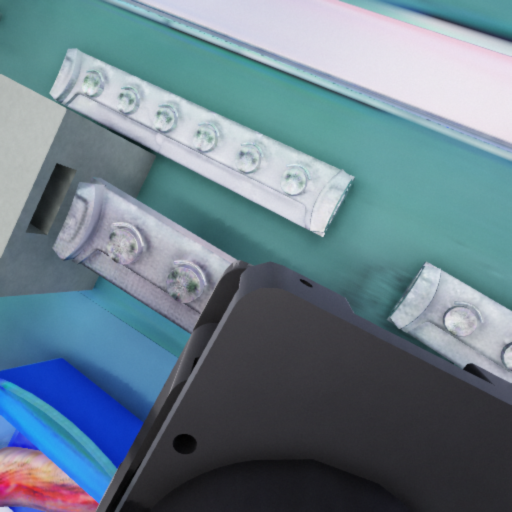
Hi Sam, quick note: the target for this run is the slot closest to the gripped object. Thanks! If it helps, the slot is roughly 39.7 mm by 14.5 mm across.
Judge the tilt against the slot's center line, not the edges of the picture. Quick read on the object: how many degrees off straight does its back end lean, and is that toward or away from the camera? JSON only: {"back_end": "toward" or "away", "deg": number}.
{"back_end": "away", "deg": 8}

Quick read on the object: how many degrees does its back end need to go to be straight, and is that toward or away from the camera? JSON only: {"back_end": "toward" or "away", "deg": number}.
{"back_end": "toward", "deg": 8}

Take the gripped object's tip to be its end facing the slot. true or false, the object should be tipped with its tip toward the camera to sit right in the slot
false

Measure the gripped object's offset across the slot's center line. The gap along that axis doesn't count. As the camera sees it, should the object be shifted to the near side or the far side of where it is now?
the far side

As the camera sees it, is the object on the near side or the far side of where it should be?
the near side

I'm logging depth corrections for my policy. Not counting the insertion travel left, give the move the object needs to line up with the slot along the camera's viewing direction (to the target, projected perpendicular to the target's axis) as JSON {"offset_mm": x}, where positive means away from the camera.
{"offset_mm": 19}

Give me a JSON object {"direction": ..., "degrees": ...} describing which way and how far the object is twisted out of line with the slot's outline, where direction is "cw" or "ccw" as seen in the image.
{"direction": "ccw", "degrees": 7}

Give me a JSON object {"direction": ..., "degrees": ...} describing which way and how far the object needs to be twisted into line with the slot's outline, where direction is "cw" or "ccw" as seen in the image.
{"direction": "cw", "degrees": 7}
